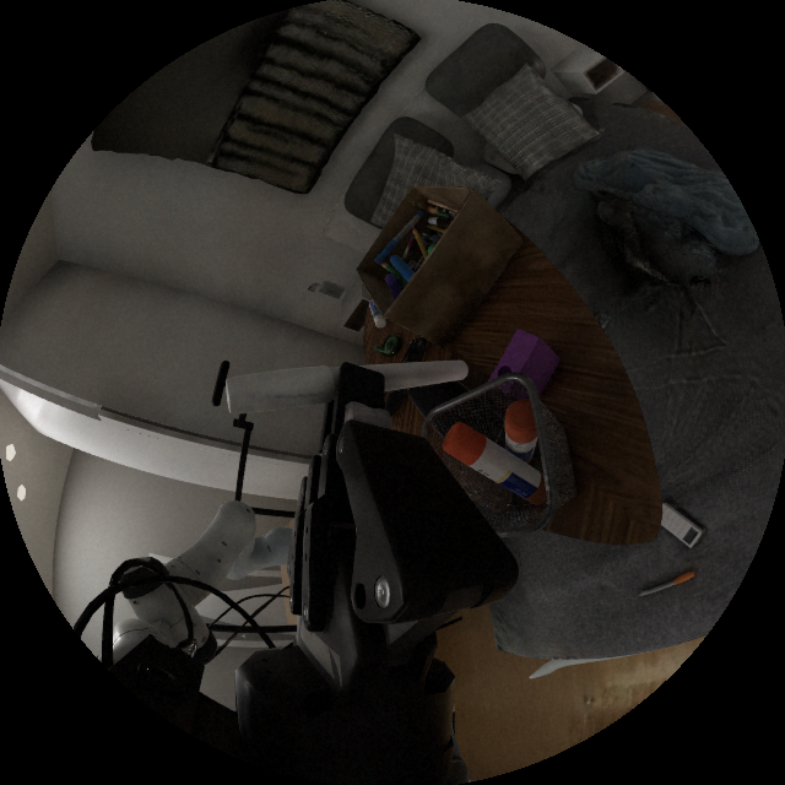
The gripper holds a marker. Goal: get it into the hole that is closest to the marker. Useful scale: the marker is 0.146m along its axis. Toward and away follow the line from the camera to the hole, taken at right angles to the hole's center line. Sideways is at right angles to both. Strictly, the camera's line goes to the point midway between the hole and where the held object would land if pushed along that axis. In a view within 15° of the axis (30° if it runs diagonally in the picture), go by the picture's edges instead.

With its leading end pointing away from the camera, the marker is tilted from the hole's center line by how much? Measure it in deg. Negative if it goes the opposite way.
13.6
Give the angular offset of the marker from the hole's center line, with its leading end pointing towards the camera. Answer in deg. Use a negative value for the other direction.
-13.6
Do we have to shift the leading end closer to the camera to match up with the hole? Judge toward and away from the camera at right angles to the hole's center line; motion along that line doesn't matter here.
No
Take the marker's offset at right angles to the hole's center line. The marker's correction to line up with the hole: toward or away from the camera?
Away
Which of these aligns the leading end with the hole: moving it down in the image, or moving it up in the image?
Up
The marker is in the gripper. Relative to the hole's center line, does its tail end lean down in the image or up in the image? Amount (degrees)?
Down, 18.3°
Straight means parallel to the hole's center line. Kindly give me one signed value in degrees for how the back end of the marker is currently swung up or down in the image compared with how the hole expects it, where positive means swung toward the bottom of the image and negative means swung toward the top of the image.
+18.3°
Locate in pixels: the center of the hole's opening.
[504, 373]
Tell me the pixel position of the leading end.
[461, 369]
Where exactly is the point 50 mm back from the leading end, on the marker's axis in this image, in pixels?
[407, 375]
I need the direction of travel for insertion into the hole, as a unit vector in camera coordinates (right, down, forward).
[0.80, 0.27, 0.54]
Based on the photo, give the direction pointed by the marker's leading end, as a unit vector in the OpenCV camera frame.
[0.78, -0.12, 0.61]
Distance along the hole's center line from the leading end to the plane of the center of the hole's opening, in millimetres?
65.5 mm
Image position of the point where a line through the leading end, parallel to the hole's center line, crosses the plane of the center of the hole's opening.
[508, 394]
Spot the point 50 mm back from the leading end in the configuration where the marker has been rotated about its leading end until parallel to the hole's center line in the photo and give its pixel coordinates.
[405, 342]
